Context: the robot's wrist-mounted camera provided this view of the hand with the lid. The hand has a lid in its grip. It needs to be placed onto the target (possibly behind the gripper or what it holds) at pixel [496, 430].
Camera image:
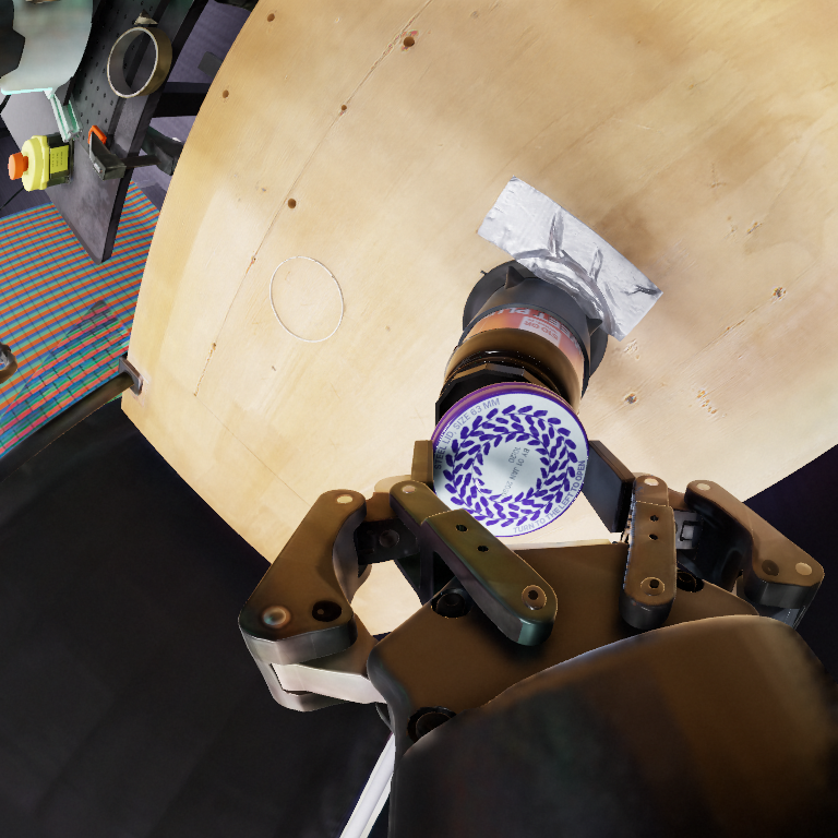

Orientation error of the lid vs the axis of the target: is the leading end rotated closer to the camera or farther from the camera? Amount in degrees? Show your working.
Leading end at (508, 461)
10 mm back along its center line: (513, 472)
If it were straight, that would be at (503, 476)
The difference has a component of 5.6 px closer to the camera
At about 1.96 px/mm, that's 5.6 / 1.96 = 2.9 mm
Its back end leans asin(2.9 / 10) = 17° that way, so its leading end points farther from the camera
Final answer: Farther, 17°
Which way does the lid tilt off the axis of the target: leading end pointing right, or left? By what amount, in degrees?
Left, 17°
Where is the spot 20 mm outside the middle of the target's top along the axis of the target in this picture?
(485, 457)
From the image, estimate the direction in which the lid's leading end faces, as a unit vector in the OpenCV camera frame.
[0.02, -0.35, 0.94]
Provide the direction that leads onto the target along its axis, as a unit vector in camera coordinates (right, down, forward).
[0.37, -0.52, 0.77]
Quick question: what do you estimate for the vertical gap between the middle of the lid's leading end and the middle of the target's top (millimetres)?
16.5 mm
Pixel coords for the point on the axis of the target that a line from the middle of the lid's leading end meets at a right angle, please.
(487, 452)
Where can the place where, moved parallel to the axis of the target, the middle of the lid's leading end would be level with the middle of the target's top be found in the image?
(516, 438)
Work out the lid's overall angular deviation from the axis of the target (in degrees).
24°
